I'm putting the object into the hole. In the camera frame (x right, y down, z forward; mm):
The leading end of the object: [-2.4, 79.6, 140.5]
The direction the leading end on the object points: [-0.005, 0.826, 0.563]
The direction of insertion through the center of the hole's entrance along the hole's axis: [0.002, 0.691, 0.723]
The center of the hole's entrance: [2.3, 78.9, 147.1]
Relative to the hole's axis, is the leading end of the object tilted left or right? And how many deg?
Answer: 0 deg
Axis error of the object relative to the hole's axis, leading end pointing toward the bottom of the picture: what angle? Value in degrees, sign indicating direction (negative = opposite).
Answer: 12
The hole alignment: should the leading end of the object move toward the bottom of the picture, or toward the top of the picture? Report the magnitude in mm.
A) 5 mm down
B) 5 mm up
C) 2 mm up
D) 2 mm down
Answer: B
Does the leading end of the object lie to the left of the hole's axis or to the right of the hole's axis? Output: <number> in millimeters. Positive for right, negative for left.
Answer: -5
